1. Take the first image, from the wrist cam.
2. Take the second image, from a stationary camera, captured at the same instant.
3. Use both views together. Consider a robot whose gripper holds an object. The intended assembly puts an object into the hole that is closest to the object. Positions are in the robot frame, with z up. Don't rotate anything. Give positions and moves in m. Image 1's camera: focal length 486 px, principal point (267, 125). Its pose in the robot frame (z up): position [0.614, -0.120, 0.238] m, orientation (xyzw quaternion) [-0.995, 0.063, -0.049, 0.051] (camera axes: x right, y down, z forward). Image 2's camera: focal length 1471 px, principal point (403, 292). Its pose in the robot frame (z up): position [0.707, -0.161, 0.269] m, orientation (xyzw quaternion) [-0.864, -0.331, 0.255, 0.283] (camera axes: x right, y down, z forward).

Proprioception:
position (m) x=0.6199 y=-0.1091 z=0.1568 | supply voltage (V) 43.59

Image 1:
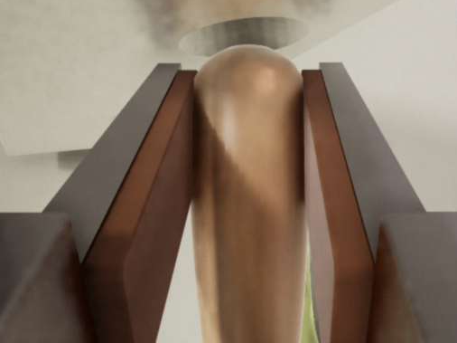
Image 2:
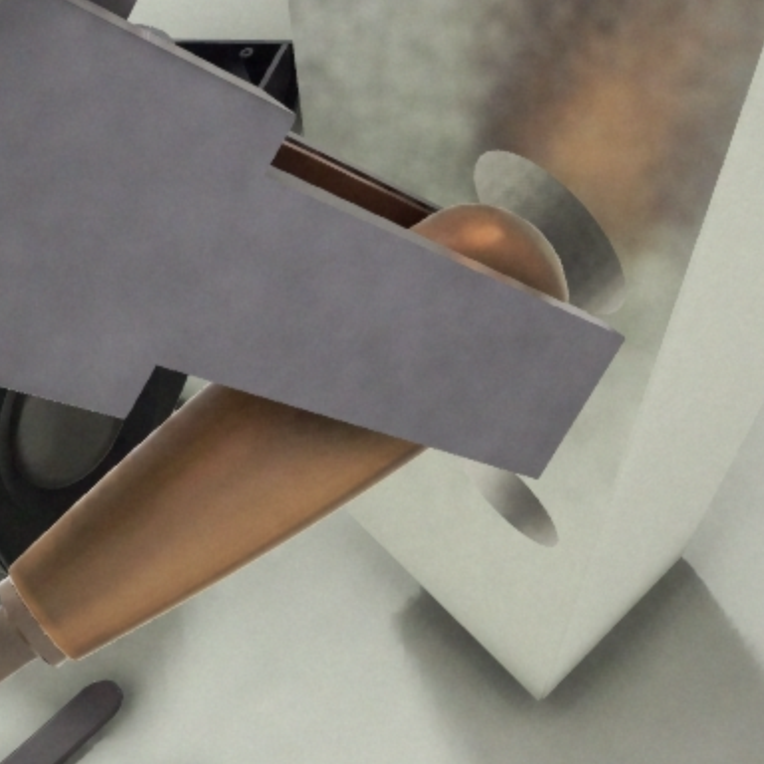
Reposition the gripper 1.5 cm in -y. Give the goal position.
x=0.6199 y=-0.1241 z=0.1568
